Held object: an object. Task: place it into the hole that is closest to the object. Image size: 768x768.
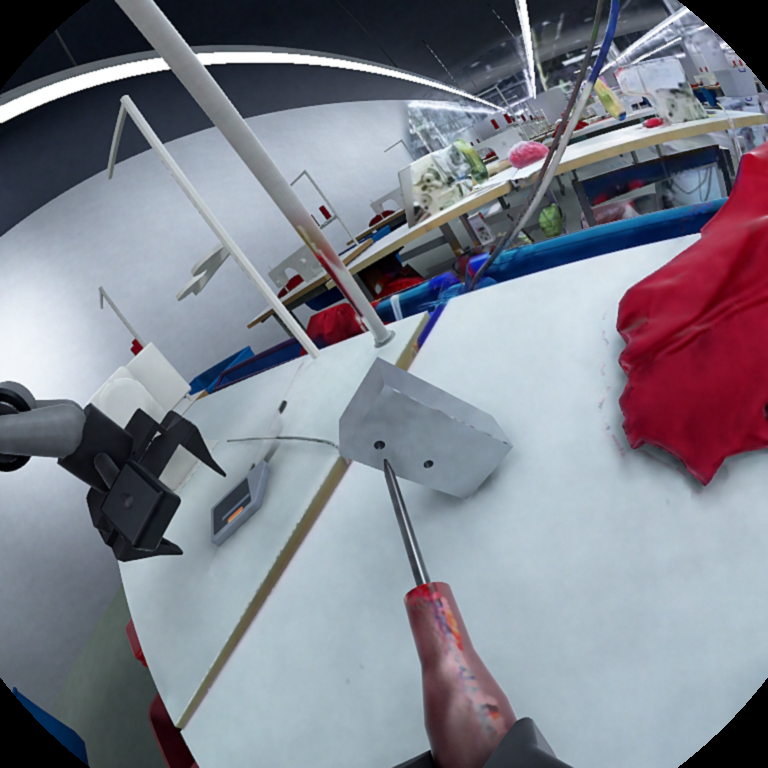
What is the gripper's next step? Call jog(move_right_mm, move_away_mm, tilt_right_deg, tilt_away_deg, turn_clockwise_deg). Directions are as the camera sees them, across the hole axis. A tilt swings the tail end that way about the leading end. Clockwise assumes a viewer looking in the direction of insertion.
jog(-1.4, -8.1, -3, 4, 0)
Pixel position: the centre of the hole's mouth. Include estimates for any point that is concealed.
(379, 445)
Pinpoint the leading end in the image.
(385, 460)
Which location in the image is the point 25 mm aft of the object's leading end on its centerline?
(395, 493)
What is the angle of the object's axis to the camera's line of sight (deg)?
37
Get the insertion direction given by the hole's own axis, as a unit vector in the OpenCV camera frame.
[-0.12, -0.45, 0.89]
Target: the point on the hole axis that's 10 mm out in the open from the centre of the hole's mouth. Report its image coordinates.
(381, 458)
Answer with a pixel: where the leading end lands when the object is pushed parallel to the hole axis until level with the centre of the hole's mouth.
(384, 457)
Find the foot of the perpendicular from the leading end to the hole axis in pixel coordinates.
(380, 448)
